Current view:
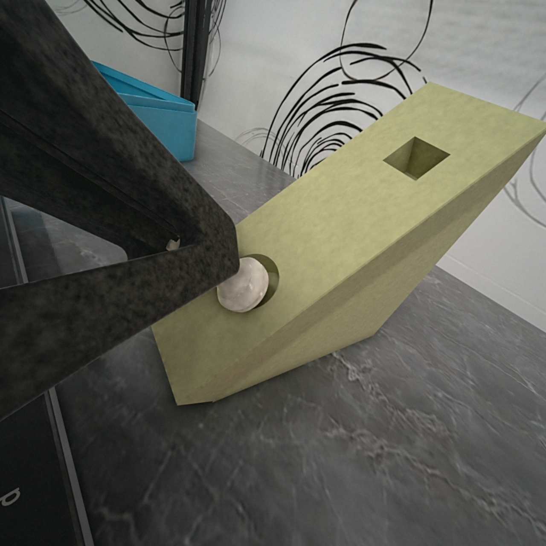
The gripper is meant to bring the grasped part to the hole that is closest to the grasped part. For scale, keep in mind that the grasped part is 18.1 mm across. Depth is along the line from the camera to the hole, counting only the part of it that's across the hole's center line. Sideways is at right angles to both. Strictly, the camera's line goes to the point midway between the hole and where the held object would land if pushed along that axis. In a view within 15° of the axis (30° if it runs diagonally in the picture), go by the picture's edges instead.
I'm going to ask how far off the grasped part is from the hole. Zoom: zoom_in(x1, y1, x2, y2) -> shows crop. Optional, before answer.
zoom_in(140, 180, 310, 350)
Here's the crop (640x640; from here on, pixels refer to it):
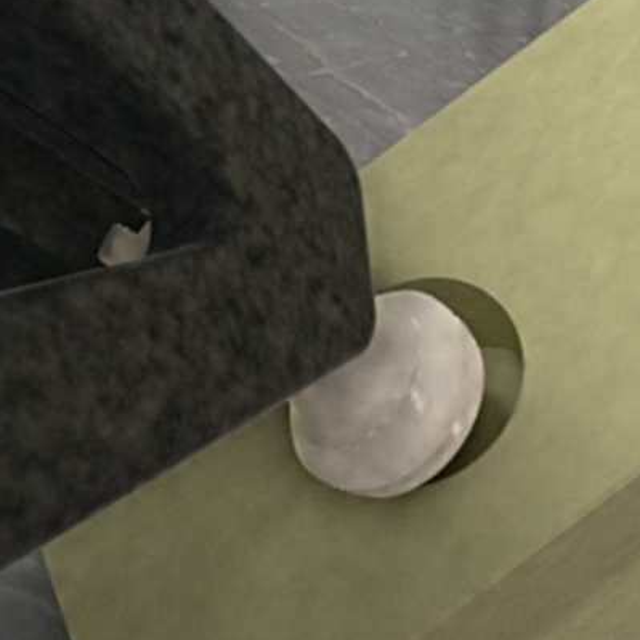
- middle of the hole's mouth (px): (414, 377)
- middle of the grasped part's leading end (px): (404, 405)
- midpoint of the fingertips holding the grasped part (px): (230, 277)
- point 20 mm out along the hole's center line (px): (312, 276)
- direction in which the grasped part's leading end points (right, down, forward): [0.54, 0.44, 0.72]
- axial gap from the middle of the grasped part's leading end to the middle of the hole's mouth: 0.25 cm
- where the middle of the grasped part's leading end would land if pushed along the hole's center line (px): (415, 414)
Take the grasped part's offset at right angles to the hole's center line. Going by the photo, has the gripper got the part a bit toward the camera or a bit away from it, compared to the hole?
A bit toward the camera, 2.8 mm.
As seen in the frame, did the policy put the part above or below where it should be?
Below
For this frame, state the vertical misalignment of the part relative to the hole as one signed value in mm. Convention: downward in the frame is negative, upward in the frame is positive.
-2.4 mm
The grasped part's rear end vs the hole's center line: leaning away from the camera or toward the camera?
away
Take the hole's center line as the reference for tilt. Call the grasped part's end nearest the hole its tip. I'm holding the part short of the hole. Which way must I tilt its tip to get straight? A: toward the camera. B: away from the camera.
B
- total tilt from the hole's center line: 16°
